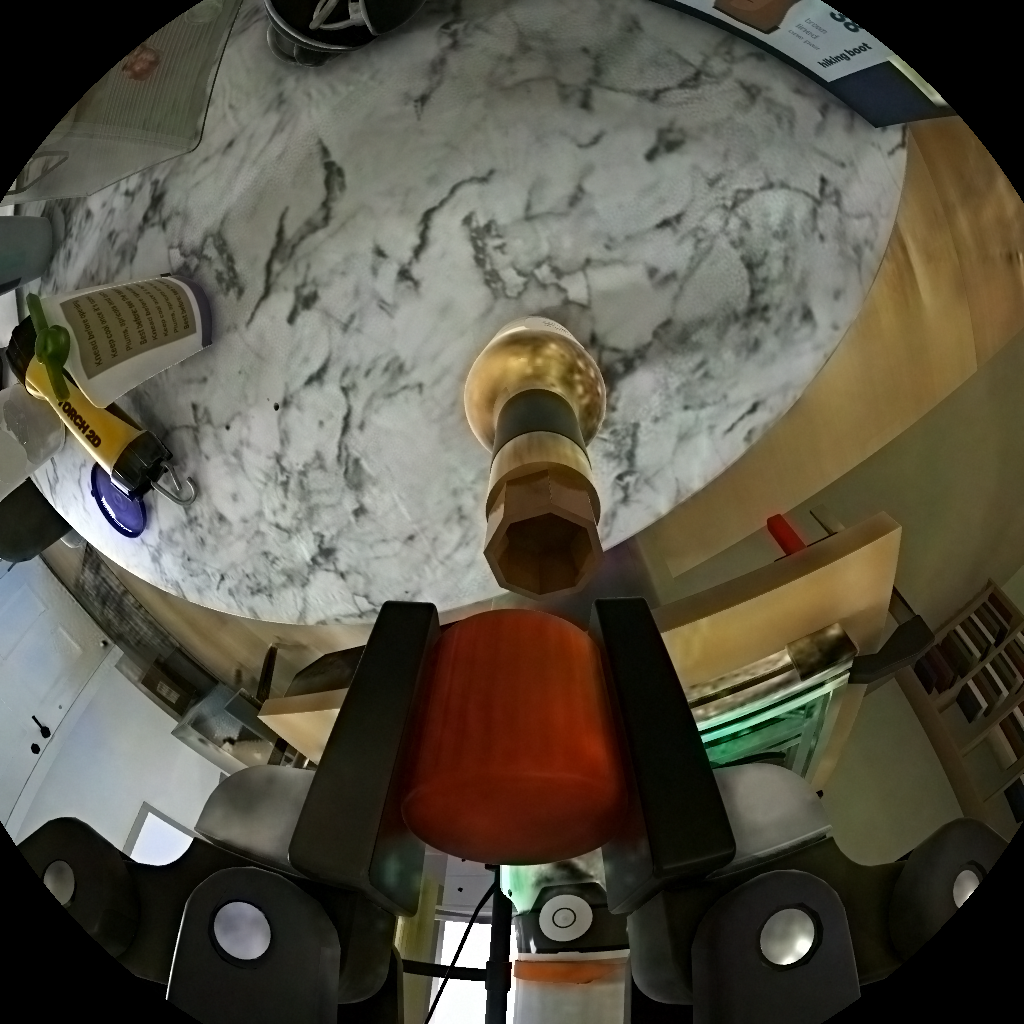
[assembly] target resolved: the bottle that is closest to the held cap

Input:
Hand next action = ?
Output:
Tilt the held cap's back end 10 deg further from the camera, pivoting on its leading end. Shift the held cap 4.1 mm to the right and 5.9 mm nearer to the camera. Then push it straight on.

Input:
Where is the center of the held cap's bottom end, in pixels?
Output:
[517, 679]

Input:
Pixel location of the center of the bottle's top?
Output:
[545, 557]

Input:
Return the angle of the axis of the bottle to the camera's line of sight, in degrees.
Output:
37 deg

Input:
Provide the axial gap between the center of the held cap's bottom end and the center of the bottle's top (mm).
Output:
18.6 mm

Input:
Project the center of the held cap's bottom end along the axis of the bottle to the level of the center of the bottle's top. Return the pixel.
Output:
[519, 586]
